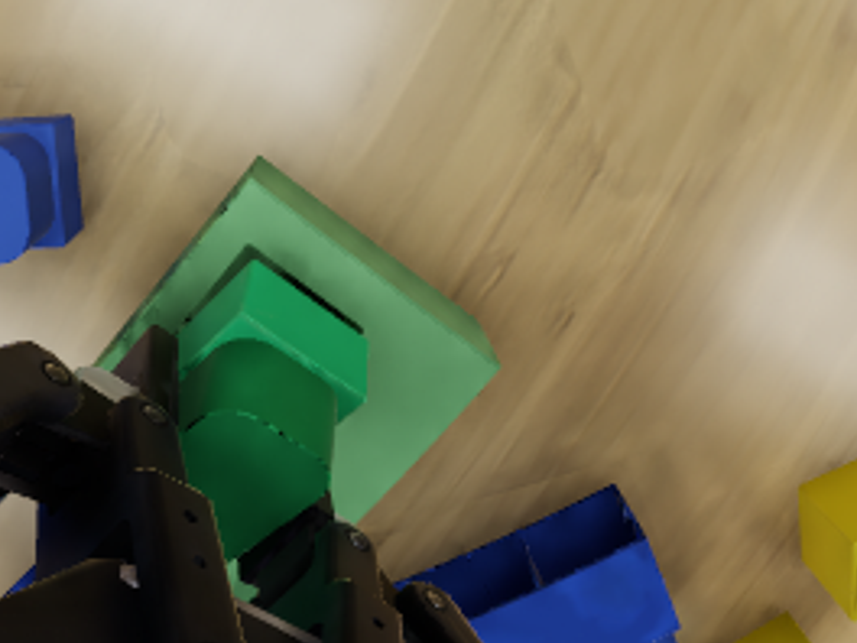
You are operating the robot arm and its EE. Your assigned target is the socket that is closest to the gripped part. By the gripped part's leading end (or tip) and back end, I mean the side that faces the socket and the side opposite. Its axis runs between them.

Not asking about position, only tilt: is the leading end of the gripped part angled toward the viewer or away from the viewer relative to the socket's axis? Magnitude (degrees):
toward, 18°
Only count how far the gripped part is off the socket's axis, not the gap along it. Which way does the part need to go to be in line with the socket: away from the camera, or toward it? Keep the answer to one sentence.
It needs to go away from the camera.
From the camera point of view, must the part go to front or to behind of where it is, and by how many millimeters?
To behind, 6.5 mm
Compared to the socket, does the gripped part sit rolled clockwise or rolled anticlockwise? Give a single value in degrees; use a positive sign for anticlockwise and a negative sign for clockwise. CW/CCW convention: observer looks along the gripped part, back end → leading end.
-2
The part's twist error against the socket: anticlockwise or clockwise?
The twist error is clockwise.
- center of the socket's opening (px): [219, 390]
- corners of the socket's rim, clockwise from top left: [248, 242], [365, 329], [194, 519], [84, 441]
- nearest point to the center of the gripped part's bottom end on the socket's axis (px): [214, 410]
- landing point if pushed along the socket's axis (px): [226, 365]
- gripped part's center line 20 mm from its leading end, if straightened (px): [211, 424]
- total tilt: 18°
